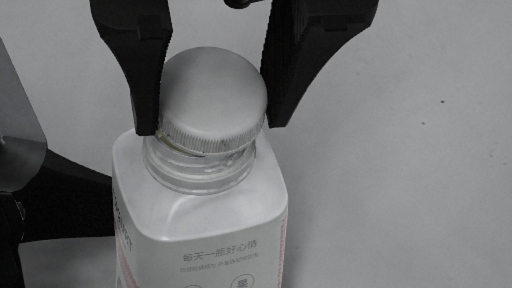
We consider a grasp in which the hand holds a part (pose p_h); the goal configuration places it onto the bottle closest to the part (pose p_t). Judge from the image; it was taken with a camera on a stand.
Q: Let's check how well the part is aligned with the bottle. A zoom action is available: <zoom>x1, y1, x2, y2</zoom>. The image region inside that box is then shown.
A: <zoom>80, 20, 300, 240</zoom>
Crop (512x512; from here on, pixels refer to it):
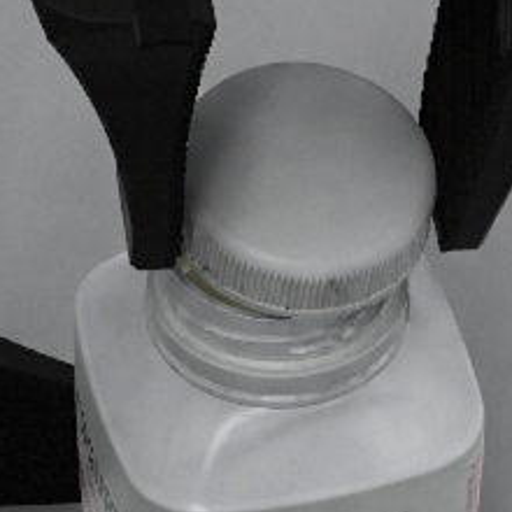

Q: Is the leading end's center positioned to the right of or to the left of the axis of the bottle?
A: right

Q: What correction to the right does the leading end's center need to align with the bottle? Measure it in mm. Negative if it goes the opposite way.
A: -2.8

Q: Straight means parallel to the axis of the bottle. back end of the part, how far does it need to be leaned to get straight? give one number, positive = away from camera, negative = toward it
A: +9°

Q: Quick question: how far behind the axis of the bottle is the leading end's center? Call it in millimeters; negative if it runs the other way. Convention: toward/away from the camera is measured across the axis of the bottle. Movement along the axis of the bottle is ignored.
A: -0.3

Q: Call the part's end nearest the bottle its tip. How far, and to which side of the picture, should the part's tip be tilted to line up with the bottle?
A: 6° to the right

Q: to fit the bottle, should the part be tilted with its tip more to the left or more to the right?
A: right
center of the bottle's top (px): x=278, y=233
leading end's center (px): x=297, y=207
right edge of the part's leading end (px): x=429, y=217
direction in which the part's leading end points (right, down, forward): [-0.13, 0.55, 0.82]
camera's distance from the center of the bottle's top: 59.1 cm
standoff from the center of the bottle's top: 5.8 mm
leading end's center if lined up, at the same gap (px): x=278, y=205
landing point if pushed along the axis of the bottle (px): x=297, y=234
